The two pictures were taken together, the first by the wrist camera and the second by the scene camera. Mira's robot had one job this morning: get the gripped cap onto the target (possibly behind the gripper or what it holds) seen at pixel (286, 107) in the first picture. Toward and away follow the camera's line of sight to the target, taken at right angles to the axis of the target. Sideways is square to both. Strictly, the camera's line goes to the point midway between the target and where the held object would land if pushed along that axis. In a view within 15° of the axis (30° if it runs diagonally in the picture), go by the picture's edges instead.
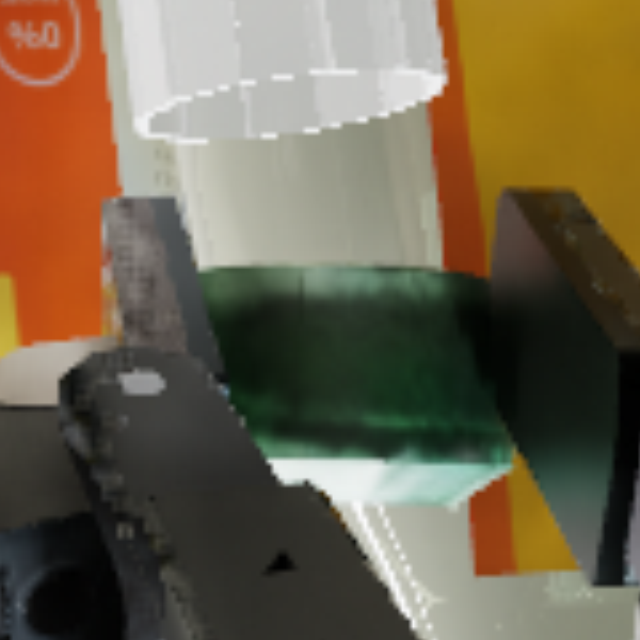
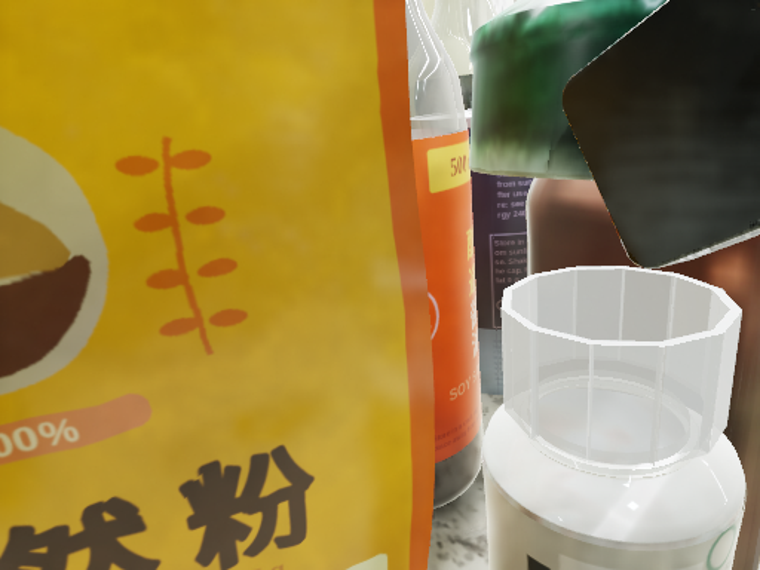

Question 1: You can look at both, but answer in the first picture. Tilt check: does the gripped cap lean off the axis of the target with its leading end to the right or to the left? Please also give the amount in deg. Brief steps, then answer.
Leading end at (312, 284)
20 mm back along its center line: (315, 473)
If it were straight, that would be at (338, 472)
The difference has a component of 22.6 px to the left
At about 9.64 px/mm, that's 22.6 / 9.64 = 2.3 mm
Its tail end leans asin(2.3 / 20) = 7° that way, so its leading end points to the right
=> 7 degrees right
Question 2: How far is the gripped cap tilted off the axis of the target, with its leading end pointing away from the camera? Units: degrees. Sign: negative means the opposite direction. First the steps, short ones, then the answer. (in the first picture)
If it were straight, the gripped cap would be seen about 85° from end-on
It's seen about 83° from end-on
Its tail end leans 85 - 83 = 2° nearer to the camera, so its leading end points further from the camera
=> 2
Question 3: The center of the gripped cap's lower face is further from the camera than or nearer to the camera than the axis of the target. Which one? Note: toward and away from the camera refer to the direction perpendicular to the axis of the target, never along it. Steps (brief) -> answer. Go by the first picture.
The first picture: leading end at (312, 284), target at (286, 107)
The second picture: leading end at (605, 174), target at (611, 298)
Let g be the gap along the axis, d the offset away from the first picture's camera, and s the offset to the right in the first picture
s ≈ 0.2 mm
In the first picture it looks 19.2 mm out along the axis: 0.98 g + 0.19 d = 19.2
In the second picture it looks -1.6 mm across the axis (right is positive): -0.94 d - 0.35 s = -1.6
Solving: g = 19.3 mm, d = 1.6 mm
=> Further
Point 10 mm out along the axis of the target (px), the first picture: (298, 198)
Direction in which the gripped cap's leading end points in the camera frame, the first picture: [0.01, -0.99, 0.15]
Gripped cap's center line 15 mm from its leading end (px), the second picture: (616, 63)
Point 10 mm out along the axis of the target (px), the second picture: (614, 236)
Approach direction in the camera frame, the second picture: [0.10, 0.94, 0.32]
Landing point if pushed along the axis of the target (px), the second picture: (600, 297)
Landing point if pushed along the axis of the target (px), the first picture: (288, 110)
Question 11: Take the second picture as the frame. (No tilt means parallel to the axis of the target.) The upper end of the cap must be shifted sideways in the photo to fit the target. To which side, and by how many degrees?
Left, 4°
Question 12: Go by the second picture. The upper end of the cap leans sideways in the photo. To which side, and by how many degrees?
Right, 4°
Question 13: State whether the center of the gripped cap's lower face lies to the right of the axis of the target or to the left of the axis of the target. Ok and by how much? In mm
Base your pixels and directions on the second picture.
1.6 mm left
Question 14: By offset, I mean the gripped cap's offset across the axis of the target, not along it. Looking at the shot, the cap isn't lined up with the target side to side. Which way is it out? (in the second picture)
Left
